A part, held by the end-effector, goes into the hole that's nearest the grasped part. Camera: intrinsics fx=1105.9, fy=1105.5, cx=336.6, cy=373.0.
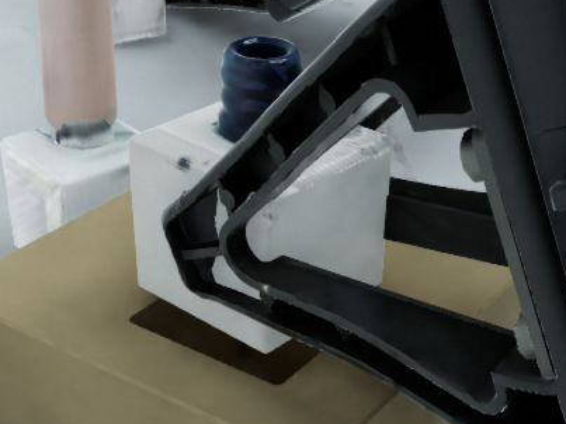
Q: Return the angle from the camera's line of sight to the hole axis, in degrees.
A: 57.2°
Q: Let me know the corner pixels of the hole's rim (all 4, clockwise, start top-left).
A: (125, 320), (239, 245), (383, 299), (278, 387)
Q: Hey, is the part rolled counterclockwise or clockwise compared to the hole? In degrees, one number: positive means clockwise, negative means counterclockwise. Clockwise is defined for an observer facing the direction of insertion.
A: 6.7
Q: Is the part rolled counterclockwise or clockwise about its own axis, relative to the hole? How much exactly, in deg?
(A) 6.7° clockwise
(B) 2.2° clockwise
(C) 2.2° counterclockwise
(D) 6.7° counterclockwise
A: A
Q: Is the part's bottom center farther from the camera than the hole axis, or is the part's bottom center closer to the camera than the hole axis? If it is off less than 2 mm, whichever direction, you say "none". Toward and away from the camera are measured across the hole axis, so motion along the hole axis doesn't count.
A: Farther
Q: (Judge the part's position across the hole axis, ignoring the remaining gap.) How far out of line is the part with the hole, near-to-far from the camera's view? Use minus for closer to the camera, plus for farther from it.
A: +2 mm
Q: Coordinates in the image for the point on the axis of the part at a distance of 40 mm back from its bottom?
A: (261, 56)
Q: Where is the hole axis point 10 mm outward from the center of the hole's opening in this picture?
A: (257, 258)
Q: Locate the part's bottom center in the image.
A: (261, 286)
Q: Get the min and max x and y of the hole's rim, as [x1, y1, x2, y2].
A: [125, 245, 383, 387]
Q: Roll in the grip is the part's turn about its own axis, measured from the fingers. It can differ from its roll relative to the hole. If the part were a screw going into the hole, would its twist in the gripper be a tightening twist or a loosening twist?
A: It would be a tightening twist of 7.4 degrees.
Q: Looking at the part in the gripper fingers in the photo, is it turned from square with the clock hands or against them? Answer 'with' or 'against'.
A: with
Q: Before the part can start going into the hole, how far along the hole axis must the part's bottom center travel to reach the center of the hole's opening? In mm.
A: 3 mm
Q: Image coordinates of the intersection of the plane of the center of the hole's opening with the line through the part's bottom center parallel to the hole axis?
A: (261, 302)
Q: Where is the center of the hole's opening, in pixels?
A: (257, 309)
